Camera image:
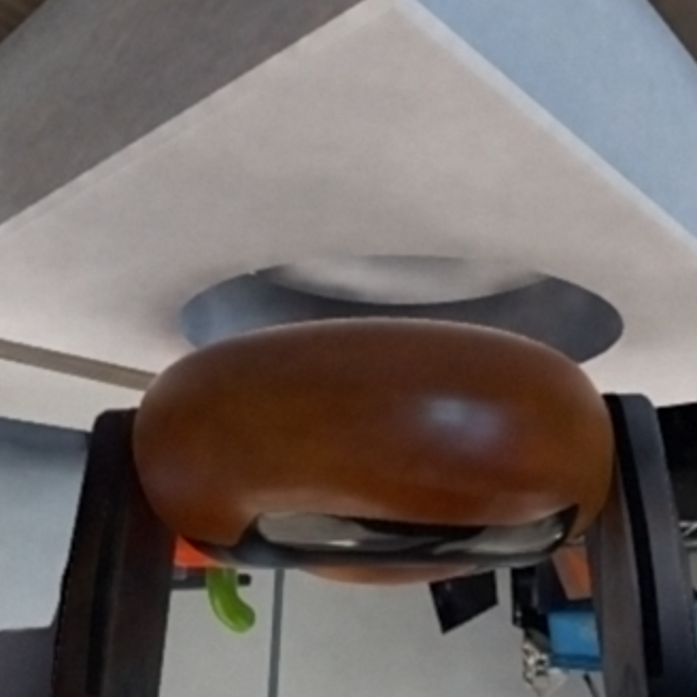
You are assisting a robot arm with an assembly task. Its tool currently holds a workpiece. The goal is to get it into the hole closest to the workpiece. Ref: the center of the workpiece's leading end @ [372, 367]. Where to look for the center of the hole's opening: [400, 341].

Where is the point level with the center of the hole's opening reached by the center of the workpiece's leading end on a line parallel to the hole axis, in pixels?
[373, 329]

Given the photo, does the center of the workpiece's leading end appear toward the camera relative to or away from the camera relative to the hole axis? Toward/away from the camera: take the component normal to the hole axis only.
Toward

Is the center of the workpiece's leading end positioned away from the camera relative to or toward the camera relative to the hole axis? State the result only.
Toward

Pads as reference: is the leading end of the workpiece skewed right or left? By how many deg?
0°

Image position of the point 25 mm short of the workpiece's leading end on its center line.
[376, 550]

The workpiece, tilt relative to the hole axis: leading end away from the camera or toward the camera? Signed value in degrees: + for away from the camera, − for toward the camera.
-1

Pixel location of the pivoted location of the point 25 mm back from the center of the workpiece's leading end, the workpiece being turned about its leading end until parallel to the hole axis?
[371, 550]

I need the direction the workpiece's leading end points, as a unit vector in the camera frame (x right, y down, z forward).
[-0.03, -0.96, 0.29]

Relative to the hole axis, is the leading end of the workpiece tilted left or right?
Left

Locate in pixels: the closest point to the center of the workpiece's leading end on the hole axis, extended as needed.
[400, 376]
